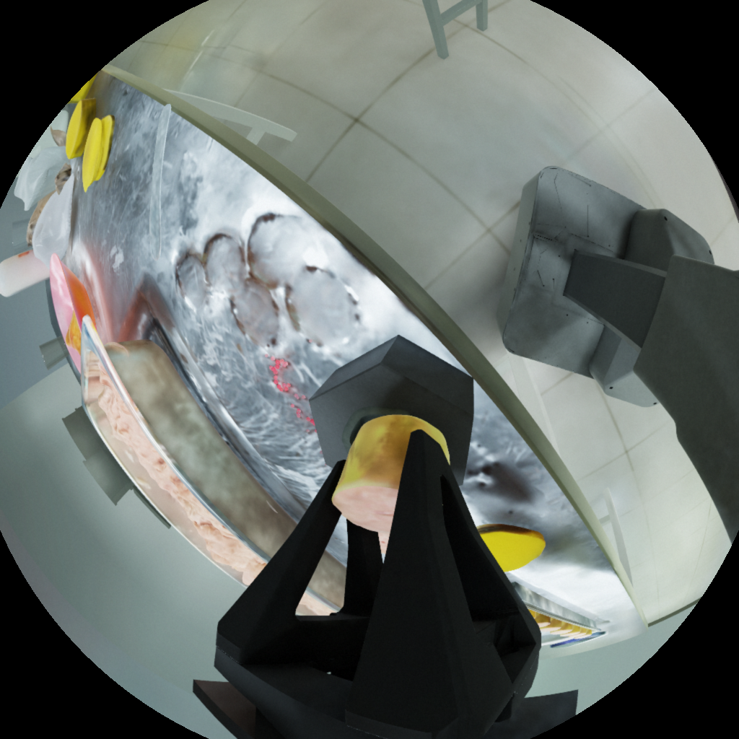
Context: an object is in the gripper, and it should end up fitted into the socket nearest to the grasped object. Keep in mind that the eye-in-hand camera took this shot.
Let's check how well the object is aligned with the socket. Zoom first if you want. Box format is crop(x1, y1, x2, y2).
crop(320, 250, 640, 570)
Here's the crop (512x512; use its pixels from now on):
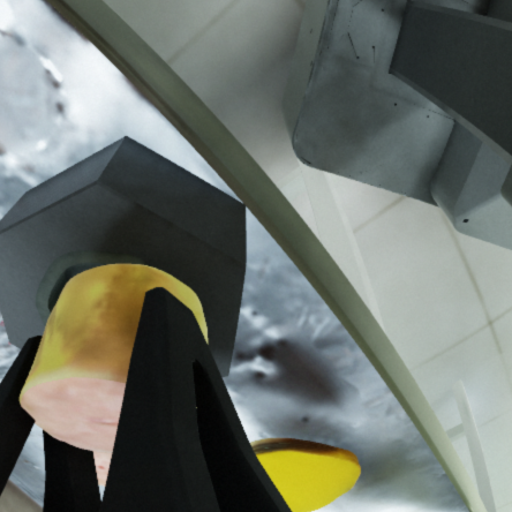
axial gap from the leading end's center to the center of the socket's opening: 0.0147 m

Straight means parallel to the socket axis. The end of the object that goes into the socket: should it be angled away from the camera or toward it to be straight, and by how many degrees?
Away from the camera, 5.9°
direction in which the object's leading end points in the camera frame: [0.20, -0.57, 0.80]

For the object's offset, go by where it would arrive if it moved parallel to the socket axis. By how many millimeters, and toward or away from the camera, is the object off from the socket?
20.1 mm toward the camera.

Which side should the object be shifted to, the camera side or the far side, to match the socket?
The far side, 20.1 mm.
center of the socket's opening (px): (108, 314)
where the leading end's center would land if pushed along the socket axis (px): (142, 272)
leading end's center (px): (130, 307)
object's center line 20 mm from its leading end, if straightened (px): (109, 367)

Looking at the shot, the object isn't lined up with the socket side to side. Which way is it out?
Right

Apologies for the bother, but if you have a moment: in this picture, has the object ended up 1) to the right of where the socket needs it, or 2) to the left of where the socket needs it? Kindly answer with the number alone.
1

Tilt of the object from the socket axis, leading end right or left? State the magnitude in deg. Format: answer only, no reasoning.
7.8° left

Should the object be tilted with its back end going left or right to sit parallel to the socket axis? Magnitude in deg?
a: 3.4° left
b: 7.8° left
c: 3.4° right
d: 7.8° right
b
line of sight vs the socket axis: 45.6°
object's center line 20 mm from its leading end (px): (118, 376)
